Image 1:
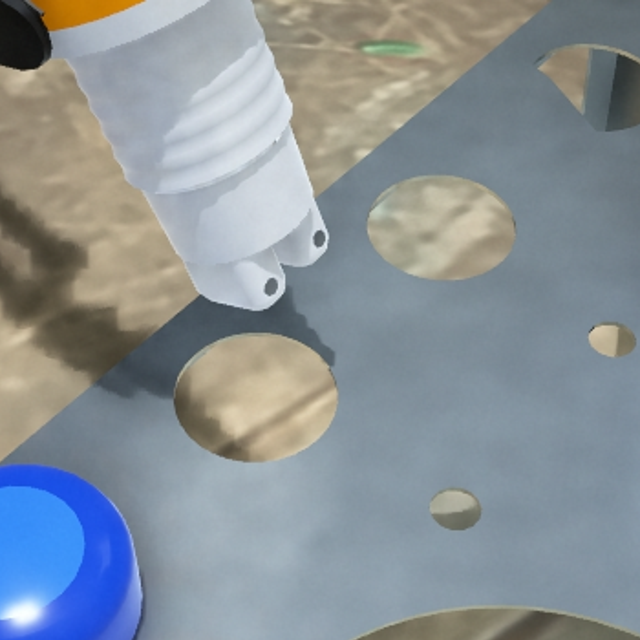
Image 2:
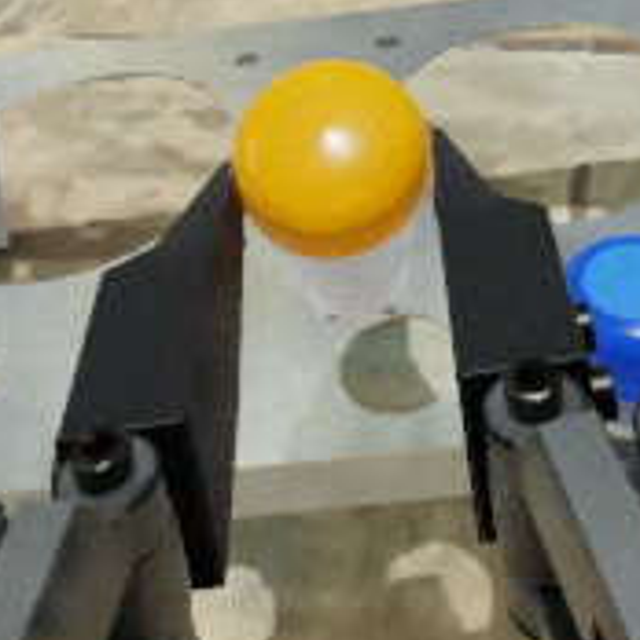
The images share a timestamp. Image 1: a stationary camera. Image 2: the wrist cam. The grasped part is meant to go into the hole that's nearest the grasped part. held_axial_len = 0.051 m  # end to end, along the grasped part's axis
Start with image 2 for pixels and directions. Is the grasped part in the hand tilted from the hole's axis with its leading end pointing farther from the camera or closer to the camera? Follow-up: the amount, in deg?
Farther, 24°

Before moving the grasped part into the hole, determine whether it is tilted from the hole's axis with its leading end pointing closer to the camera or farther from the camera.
Farther
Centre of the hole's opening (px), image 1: (255, 395)
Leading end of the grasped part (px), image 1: (269, 277)
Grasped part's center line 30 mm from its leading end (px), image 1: (170, 55)
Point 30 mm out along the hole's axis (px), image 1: (249, 230)
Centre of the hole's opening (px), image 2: (400, 362)
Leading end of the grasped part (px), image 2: (360, 286)
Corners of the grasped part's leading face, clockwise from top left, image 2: (317, 257), (398, 248), (404, 315), (320, 325)
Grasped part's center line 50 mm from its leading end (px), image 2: (326, 132)
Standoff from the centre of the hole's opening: 18.3 mm
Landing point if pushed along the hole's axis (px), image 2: (376, 369)
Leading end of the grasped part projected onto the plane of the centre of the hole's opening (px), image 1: (271, 372)

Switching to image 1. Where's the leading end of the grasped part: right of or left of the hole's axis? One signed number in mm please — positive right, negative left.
2.1

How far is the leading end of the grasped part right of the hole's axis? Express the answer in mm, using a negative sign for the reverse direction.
2.1
